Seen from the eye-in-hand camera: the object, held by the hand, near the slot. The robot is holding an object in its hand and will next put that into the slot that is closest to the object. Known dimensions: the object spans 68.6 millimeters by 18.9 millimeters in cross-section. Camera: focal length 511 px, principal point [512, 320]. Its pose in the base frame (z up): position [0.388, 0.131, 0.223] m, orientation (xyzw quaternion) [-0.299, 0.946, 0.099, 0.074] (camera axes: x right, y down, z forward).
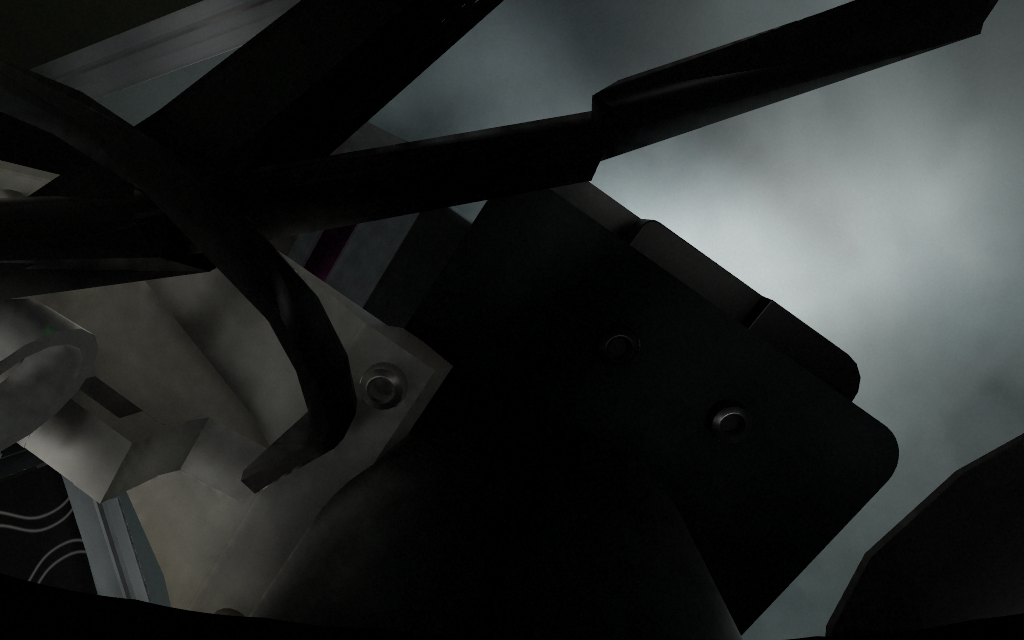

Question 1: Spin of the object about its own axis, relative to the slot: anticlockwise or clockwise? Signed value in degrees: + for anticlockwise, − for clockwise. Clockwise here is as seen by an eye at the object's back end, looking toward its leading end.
-1
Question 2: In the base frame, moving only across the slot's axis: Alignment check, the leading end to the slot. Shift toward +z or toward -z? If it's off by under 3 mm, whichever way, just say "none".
-z
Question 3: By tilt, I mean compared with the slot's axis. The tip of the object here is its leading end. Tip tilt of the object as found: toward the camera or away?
As found, the tip is tilted 4° away from the camera.
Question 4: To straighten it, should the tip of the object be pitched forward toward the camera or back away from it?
The tip should be pitched forward toward the camera.
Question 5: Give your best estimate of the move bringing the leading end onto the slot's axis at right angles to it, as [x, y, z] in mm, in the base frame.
[0.0, 21.5, -14.4]
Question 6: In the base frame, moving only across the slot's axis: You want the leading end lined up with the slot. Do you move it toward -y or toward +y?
+y
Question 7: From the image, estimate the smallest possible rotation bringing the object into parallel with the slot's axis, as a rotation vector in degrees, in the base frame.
[0, -4, 0]
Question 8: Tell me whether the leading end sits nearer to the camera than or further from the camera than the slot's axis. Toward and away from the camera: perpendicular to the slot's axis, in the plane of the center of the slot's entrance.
nearer
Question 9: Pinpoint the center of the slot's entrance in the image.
[312, 279]
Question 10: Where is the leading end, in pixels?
[386, 282]
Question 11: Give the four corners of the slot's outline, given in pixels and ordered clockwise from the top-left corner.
[341, 199], [368, 204], [287, 345], [254, 355]
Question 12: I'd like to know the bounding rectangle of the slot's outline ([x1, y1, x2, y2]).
[254, 199, 368, 355]
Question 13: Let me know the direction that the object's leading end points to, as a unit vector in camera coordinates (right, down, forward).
[-0.80, -0.58, 0.15]
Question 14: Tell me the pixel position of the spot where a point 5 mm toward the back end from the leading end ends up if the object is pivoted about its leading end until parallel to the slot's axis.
[398, 290]
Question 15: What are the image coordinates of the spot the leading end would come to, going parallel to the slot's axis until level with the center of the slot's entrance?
[316, 231]
